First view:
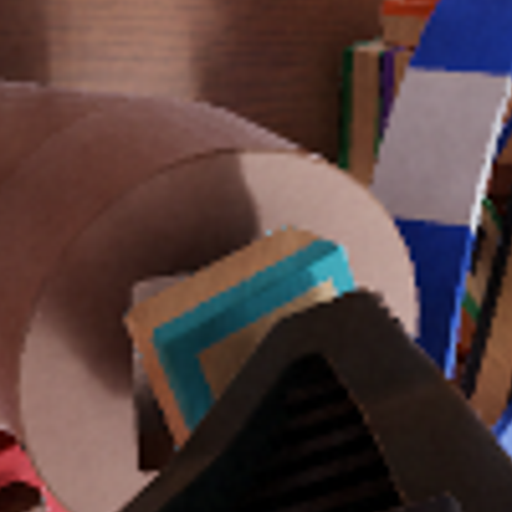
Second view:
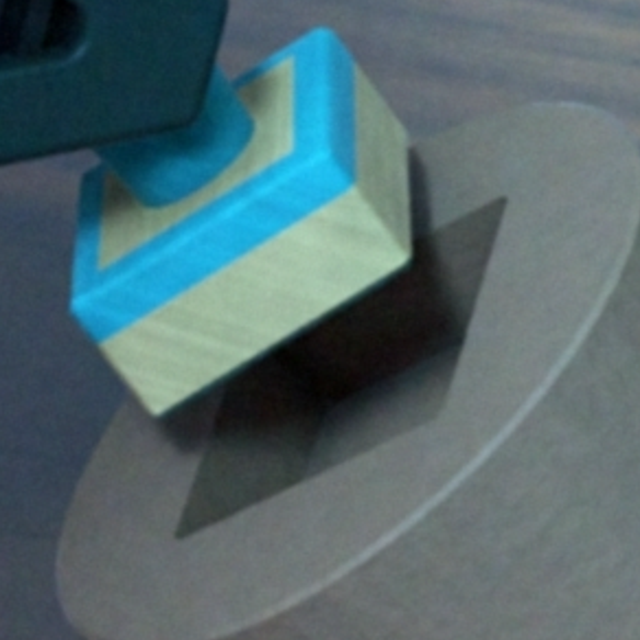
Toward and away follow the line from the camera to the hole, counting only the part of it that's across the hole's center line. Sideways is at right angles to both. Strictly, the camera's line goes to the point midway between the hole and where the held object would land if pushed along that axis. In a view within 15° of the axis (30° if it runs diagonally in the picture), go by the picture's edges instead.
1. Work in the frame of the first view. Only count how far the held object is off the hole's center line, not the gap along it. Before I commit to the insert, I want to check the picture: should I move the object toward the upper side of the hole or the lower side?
Move it toward the lower side in the picture.
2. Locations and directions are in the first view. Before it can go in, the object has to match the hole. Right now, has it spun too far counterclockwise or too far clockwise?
counterclockwise
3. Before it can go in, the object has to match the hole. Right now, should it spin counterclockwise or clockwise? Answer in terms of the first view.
clockwise
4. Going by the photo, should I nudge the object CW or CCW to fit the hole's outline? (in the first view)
Nudge it 18° CW.
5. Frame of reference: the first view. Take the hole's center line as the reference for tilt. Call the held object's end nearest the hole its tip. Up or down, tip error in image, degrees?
Down 5°
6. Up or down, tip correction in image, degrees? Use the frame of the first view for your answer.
Up 5°
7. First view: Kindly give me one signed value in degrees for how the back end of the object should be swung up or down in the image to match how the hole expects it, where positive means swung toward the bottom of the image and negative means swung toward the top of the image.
+5°
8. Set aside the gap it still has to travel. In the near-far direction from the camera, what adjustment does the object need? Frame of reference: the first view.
Move it farther from the camera.
